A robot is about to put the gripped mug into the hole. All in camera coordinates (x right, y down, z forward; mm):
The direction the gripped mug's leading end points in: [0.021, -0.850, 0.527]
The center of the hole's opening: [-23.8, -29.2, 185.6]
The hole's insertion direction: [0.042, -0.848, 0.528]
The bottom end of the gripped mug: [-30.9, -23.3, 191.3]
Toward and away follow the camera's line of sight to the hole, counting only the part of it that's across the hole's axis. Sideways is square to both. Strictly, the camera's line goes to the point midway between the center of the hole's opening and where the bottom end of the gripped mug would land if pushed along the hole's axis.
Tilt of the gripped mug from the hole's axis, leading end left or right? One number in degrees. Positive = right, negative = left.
-1

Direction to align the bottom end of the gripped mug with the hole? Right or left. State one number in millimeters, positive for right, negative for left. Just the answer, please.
5.1

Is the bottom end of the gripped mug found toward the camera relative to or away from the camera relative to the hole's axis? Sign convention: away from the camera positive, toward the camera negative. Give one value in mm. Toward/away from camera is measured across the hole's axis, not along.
9.3
